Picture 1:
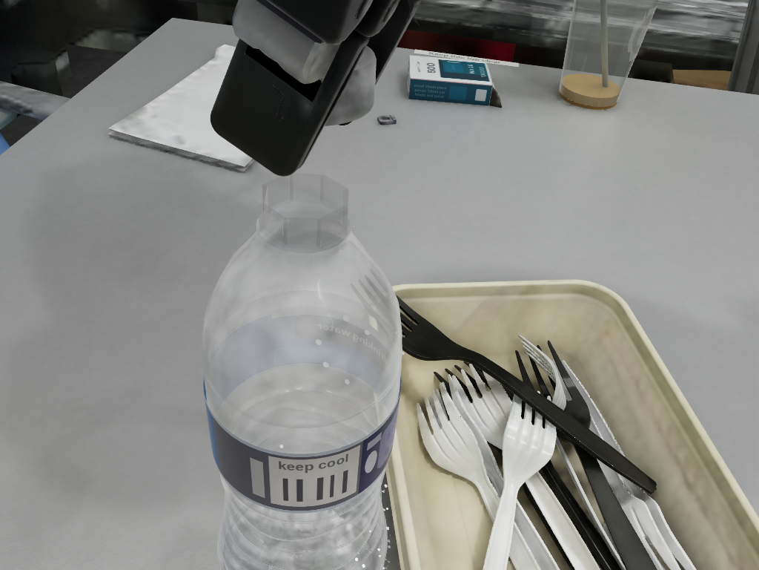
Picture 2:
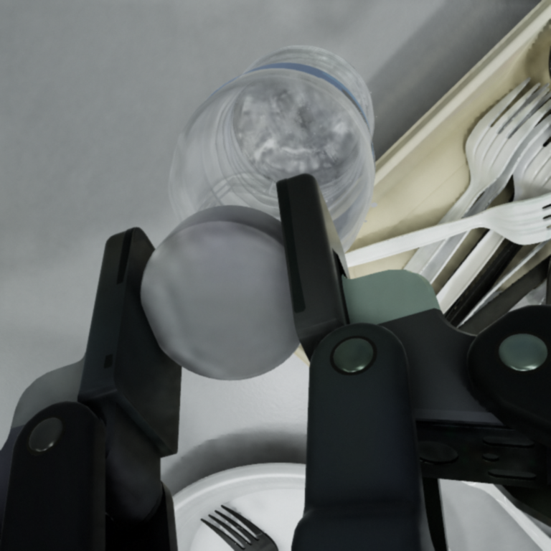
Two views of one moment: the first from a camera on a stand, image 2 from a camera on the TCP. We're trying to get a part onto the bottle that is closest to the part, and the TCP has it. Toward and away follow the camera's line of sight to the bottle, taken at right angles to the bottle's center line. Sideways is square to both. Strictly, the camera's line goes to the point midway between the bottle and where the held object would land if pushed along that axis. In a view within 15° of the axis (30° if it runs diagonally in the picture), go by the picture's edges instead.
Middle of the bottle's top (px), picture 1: (304, 196)
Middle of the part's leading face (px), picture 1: (311, 103)
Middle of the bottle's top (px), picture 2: (245, 236)
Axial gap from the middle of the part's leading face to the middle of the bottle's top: 24.9 mm
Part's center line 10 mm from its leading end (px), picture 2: (226, 301)
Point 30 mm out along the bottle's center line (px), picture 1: (304, 84)
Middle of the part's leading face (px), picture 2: (234, 281)
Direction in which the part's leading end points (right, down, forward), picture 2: [0.08, -0.32, 0.94]

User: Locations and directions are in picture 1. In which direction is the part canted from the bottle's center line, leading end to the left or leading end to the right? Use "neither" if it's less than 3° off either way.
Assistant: neither
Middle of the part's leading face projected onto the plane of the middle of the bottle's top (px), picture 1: (310, 194)
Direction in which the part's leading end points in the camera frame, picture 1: [-0.04, 0.81, 0.59]

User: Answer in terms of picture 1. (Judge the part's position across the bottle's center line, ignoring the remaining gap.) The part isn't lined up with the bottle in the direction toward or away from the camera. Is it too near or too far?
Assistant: Too far

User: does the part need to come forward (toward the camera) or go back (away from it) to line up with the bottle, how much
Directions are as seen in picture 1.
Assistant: forward, 1.1 mm
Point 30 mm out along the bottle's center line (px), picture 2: (219, 290)

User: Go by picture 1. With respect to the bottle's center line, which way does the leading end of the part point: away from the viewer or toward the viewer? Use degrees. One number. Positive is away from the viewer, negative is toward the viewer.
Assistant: -3

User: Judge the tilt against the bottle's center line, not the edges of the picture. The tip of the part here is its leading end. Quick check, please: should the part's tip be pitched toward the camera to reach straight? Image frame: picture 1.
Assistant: No
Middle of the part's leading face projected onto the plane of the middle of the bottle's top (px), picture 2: (253, 238)
